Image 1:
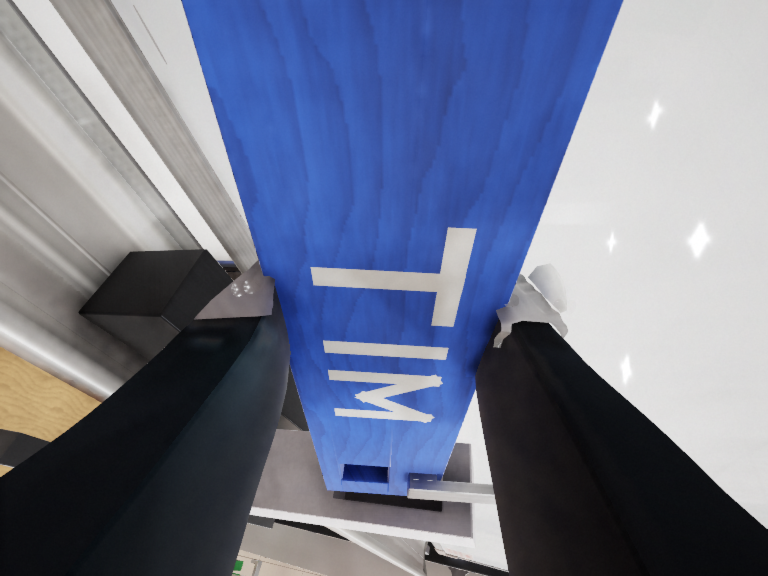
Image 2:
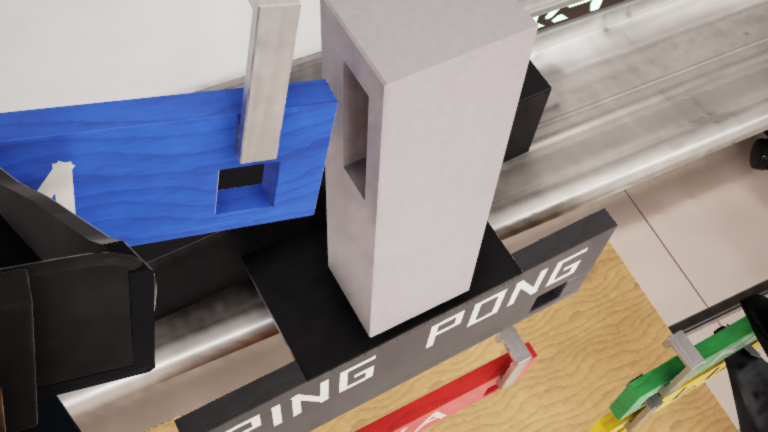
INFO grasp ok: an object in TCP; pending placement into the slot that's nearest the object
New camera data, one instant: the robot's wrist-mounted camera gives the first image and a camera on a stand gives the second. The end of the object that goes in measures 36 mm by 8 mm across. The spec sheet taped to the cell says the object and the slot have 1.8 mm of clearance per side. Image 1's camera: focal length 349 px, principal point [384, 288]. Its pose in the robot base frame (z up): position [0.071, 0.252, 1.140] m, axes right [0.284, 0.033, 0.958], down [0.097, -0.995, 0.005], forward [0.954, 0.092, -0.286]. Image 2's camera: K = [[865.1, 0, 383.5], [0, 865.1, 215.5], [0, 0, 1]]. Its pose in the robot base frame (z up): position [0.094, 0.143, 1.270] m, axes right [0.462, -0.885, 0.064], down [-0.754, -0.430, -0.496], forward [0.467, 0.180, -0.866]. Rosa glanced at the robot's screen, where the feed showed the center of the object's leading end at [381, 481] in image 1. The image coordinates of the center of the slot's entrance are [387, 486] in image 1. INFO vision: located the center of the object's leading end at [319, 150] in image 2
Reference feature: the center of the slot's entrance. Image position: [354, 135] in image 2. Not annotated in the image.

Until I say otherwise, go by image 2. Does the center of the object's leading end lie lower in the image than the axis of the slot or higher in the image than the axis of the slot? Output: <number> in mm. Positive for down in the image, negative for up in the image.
0

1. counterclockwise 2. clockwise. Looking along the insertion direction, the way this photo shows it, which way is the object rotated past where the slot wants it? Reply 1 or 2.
1

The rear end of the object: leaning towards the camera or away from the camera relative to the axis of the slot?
towards

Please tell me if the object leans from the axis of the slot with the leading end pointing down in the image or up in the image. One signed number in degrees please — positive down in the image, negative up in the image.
+13

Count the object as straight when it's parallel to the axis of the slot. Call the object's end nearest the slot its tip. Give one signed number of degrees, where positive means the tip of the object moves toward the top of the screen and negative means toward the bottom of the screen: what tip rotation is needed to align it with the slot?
13
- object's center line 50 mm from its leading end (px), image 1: [383, 411]
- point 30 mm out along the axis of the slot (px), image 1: [365, 464]
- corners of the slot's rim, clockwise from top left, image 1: [339, 463], [443, 473], [442, 512], [332, 498]
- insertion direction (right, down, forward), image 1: [0.22, 0.64, 0.74]
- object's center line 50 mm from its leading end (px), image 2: [92, 182]
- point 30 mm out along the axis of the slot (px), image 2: [234, 183]
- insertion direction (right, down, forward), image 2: [0.88, -0.39, 0.29]
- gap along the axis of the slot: 9 mm
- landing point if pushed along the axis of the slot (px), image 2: [355, 136]
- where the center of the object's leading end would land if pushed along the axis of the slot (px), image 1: [386, 486]
